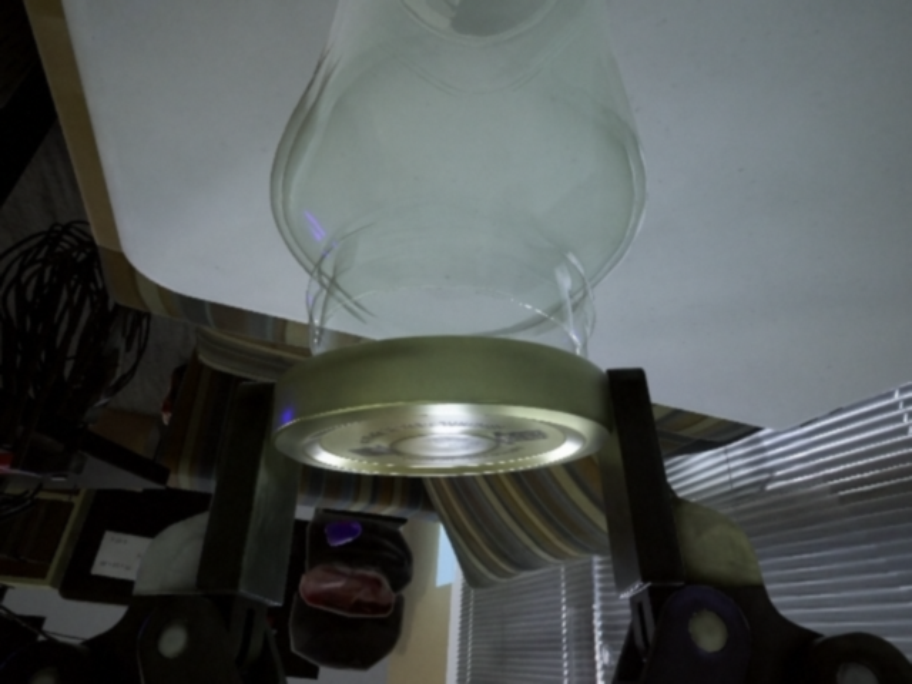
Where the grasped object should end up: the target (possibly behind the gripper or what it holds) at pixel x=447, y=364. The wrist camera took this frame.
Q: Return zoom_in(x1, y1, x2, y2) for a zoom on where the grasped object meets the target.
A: zoom_in(220, 184, 720, 684)
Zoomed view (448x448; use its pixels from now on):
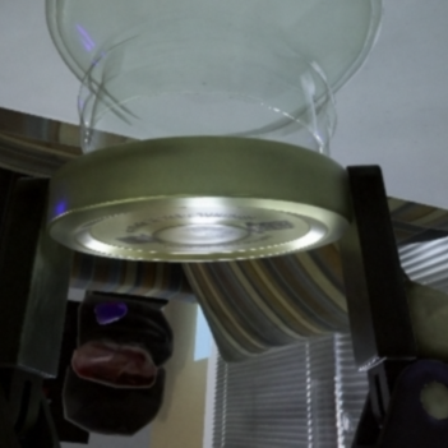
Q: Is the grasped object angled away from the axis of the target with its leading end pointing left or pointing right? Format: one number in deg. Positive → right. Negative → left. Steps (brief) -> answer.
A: Leading end at (200, 191)
10 mm back along its center line: (201, 234)
If it were straight, that would be at (197, 233)
The difference has a component of 4.1 px right
At about 4.56 px/mm, that's 4.1 / 4.56 = 0.9 mm
Its rear end leans asin(0.9 / 10) = 5° that way, so its leading end points left
Answer: -5
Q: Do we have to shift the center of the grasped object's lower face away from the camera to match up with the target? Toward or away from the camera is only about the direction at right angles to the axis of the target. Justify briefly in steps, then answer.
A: Leading end at (200, 191), target at (203, 162)
Gap along the axis ≈ 6.2 mm
Pushed straight on, it lands at (202, 167)
Its miss has a component of 5.2 px away from the camera
Scale that way ≈ 1.98 px/mm
Offset = 5.2 / 1.98 = 2.6 mm
Answer: no
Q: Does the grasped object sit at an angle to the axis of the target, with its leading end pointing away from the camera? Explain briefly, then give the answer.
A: Leading end at (200, 191)
10 mm back along its center line: (201, 234)
If it were straight, that would be at (197, 233)
The difference has a component of 2.0 px away from the camera
At about 1.55 px/mm, that's 2.0 / 1.55 = 1.3 mm
Its rear end leans asin(1.3 / 10) = 7° that way, so its leading end points towards the camera
Answer: no
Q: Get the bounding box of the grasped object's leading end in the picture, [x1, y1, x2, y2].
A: [51, 134, 347, 224]
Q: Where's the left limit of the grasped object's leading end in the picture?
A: (54, 192)
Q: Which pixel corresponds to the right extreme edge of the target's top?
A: (328, 171)
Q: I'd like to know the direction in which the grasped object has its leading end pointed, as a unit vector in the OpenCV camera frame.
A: [-0.02, -0.92, 0.38]
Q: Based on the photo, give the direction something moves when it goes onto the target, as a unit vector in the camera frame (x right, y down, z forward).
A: [0.06, -0.86, 0.50]
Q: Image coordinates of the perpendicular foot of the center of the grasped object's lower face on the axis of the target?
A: (202, 186)
